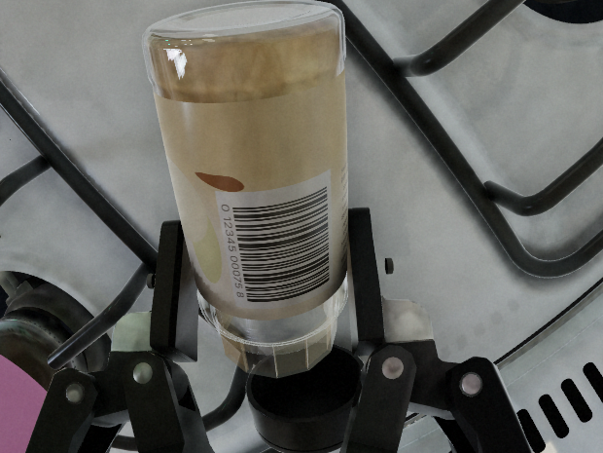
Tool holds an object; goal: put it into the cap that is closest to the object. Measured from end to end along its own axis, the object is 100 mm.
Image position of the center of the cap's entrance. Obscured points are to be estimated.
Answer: (306, 378)
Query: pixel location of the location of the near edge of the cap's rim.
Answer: (313, 417)
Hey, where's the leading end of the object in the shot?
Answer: (278, 331)
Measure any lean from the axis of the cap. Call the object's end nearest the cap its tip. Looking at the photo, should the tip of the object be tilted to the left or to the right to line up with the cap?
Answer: To the right.
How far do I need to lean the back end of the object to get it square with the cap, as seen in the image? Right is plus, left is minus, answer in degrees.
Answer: -2.9°
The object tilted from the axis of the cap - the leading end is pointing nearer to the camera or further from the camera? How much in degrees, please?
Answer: 12.5° further
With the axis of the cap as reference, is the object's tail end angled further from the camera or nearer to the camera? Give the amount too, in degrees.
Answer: 12.5° nearer
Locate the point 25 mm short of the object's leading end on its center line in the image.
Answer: (271, 275)
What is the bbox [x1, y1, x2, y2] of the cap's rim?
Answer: [250, 344, 361, 418]
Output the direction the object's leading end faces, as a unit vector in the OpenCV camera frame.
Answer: [0.11, 0.87, 0.49]
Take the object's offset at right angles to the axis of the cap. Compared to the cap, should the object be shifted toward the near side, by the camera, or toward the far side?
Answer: Toward the far side, 2 mm.
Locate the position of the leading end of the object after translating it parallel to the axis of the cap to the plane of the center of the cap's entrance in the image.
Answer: (288, 384)
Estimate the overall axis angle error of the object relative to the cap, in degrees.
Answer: 12.8
